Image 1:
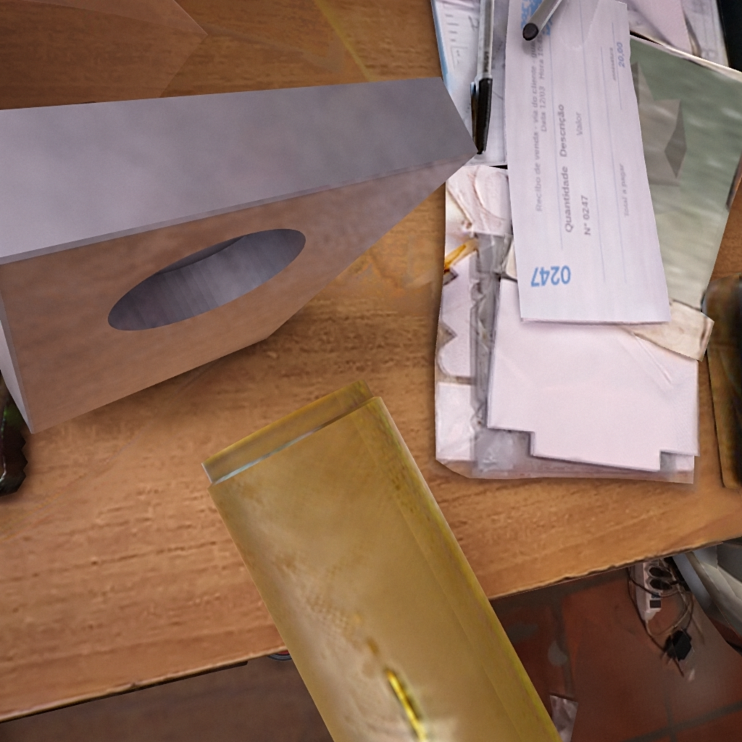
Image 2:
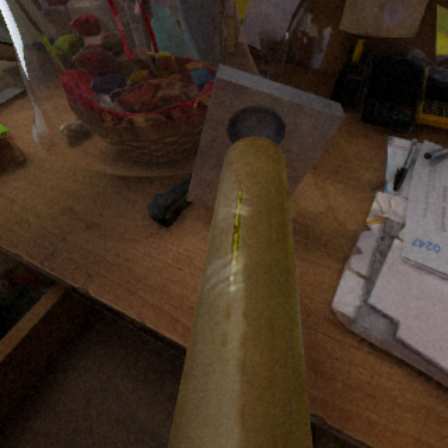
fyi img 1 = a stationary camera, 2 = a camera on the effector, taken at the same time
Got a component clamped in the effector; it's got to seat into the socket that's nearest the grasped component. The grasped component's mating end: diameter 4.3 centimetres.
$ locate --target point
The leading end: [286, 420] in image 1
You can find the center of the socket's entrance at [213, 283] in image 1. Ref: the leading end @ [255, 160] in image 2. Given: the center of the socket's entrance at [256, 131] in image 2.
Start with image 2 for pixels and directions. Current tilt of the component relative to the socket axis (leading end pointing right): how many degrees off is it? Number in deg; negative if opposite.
+1

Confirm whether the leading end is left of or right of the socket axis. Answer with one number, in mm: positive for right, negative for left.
+0.2

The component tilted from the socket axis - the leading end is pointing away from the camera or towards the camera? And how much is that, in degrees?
4° away

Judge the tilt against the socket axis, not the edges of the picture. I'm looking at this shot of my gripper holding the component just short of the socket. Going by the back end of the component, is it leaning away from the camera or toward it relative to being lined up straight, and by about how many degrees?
Toward the camera, 4°

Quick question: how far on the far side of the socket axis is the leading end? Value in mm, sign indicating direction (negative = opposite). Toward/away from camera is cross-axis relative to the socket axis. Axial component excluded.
-0.8
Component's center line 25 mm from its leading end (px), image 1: [337, 519]
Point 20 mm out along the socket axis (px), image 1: [254, 361]
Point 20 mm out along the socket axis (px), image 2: [255, 147]
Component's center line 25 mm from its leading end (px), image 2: [253, 185]
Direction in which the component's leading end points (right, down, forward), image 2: [0.04, -0.65, 0.76]
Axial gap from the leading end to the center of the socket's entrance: 35.2 mm
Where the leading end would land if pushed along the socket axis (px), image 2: [256, 130]
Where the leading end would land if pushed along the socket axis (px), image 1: [214, 281]

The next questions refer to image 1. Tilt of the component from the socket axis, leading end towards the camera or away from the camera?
Away

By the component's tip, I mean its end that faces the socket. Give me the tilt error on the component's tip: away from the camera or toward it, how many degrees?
Away from the camera, 4°
